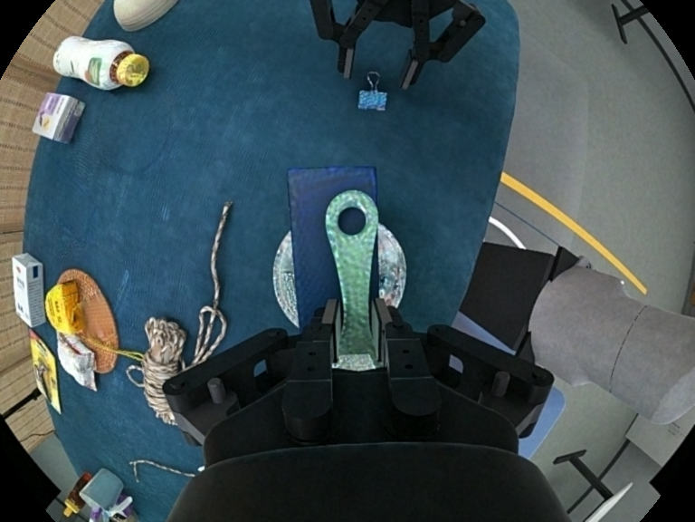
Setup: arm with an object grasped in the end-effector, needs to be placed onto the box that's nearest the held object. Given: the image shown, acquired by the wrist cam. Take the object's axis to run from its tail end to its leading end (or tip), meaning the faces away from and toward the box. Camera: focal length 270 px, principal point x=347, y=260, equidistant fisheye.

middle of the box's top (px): x=337, y=296
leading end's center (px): x=355, y=327
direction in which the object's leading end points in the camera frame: [-0.04, -0.13, 0.99]
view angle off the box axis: 16°
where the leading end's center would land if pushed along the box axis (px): x=355, y=324
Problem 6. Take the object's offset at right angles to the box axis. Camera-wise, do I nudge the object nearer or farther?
nearer
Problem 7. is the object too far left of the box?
no
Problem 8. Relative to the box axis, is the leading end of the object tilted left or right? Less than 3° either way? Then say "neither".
neither
